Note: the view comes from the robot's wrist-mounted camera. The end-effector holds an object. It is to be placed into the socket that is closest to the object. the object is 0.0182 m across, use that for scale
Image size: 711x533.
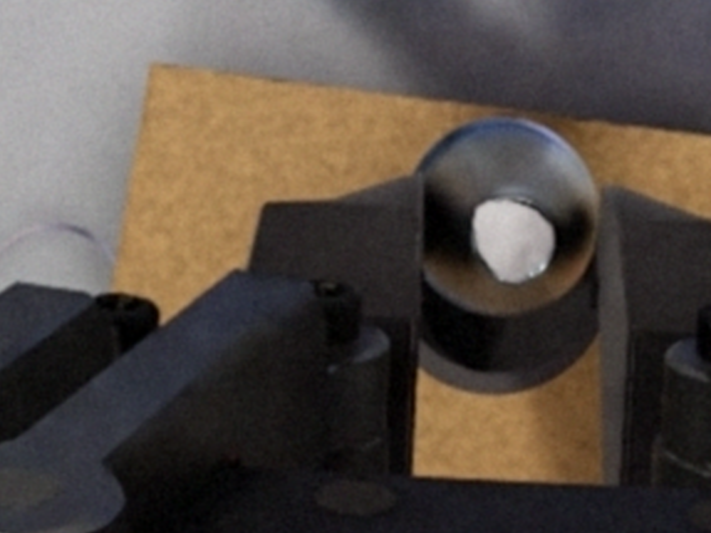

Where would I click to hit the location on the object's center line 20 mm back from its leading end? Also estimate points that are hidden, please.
(509, 231)

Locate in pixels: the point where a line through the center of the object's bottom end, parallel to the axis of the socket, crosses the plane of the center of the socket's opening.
(515, 231)

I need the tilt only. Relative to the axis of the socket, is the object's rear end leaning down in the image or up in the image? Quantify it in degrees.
9 degrees down

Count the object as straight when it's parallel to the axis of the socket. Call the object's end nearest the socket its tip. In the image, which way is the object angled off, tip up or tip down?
Tip up

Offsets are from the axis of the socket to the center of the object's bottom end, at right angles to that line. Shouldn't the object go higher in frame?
No

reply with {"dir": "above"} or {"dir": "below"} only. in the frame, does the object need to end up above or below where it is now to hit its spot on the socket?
{"dir": "below"}

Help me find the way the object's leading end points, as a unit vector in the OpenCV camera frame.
[0.00, 0.13, 0.99]

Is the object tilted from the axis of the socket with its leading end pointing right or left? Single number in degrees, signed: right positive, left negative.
-7

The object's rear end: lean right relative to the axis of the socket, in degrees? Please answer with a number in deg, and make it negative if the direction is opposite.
+7

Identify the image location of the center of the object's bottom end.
(501, 216)

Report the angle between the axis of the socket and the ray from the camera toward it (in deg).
6

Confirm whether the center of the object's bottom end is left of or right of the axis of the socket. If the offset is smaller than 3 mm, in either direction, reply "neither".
neither

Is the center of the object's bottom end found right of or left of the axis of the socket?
Right

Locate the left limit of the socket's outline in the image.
(395, 272)

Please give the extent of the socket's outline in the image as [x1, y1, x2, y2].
[396, 172, 591, 372]

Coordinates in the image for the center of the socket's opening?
(493, 271)
